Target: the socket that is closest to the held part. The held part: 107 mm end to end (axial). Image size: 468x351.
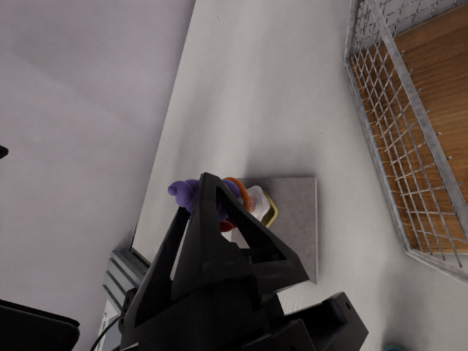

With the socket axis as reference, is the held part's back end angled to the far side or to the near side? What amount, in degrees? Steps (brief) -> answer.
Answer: Leading end at (253, 204)
50 mm back along its center line: (222, 203)
If it were straight, that would be at (230, 204)
The difference has a component of 8.1 px to the far side
At about 0.93 px/mm, that's 8.1 / 0.93 = 8.7 mm
Its back end leans asin(8.7 / 50) = 10° that way, so its leading end points to the near side
So: 10° to the far side
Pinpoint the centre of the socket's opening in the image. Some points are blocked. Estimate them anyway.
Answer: (256, 210)
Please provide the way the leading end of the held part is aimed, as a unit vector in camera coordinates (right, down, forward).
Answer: [0.66, 0.15, 0.74]
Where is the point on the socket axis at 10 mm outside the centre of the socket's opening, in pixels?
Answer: (252, 210)
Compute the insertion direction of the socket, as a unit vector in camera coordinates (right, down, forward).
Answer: [0.52, 0.16, 0.84]
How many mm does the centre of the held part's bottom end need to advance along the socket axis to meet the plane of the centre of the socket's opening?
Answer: Hard to tell from this far: probably 0 to 17 mm. A closer look would settle it.
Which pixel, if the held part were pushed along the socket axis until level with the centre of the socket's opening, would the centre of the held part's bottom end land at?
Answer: (256, 204)
